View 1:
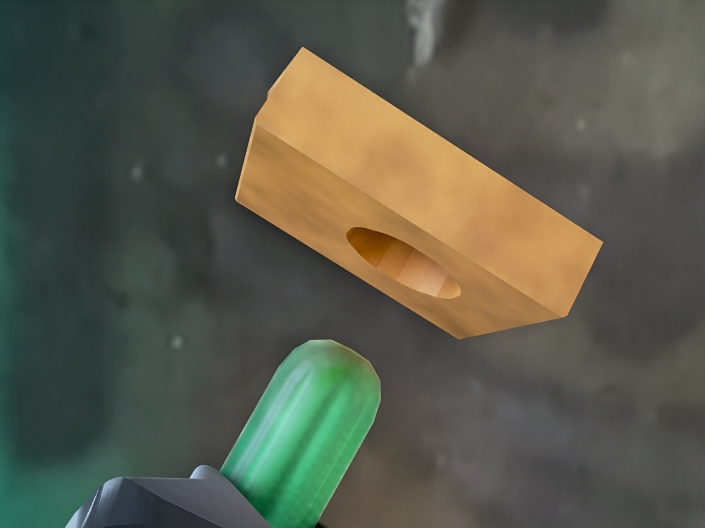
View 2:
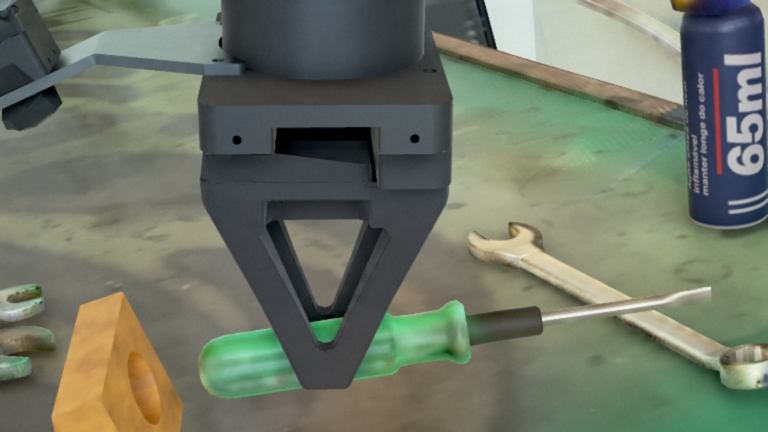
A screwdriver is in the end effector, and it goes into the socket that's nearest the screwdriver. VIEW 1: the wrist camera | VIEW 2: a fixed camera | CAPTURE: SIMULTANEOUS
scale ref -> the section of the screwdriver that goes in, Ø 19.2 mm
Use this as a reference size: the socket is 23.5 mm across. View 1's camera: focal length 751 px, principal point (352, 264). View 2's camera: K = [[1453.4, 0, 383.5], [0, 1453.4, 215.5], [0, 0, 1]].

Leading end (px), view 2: (199, 371)
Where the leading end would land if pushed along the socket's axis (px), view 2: (144, 389)
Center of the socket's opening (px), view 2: (144, 388)
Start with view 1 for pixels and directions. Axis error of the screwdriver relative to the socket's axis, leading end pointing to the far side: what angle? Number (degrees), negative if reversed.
-13
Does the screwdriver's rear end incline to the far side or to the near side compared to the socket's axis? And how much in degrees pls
13° to the far side
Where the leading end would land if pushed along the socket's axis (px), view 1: (400, 263)
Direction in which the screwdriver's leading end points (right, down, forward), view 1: [0.49, -0.87, 0.04]
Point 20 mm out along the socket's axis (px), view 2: (204, 368)
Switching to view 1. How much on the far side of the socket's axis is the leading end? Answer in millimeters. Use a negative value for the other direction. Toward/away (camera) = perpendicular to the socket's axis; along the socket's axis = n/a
0
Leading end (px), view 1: (351, 348)
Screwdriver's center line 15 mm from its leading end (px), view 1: (309, 422)
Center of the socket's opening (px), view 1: (402, 264)
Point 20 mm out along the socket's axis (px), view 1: (349, 357)
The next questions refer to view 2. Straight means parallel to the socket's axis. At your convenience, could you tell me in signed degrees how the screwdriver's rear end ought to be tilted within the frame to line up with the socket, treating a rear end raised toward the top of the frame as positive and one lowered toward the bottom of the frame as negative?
+9°
